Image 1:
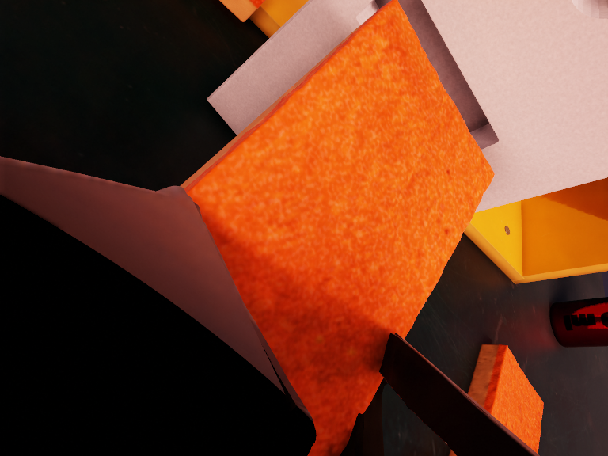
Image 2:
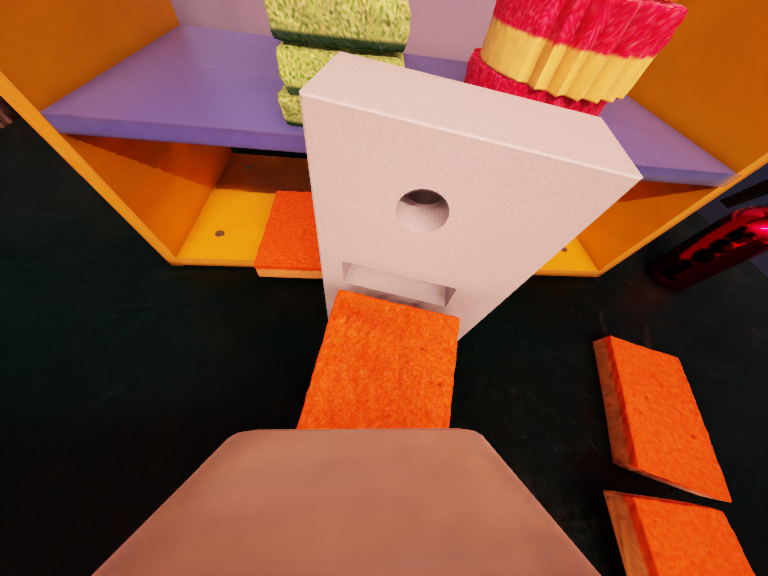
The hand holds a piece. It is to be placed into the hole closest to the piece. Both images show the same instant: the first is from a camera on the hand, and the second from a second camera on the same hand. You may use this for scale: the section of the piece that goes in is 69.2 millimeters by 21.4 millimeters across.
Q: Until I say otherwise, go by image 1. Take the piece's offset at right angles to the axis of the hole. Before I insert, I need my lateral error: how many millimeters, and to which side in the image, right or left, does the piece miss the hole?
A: 3.4 mm, right

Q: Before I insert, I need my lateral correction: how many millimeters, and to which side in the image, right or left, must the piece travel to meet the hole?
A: 3.4 mm, left

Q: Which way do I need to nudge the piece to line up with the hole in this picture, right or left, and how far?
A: Left, 3.4 mm

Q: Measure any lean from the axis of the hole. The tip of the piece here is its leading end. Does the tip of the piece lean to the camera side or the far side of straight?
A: It leans to the camera side, by 10.0°.

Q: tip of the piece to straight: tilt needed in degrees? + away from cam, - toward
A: +10.0°

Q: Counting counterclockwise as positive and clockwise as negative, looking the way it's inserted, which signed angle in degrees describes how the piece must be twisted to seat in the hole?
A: 1.6°

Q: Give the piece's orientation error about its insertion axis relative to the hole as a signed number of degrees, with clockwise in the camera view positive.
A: 1.6°

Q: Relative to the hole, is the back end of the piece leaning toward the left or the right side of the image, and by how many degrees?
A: Toward the left side, 6.6 degrees

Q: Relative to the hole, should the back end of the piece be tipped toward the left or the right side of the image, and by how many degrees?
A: Toward the right side, 6.6 degrees
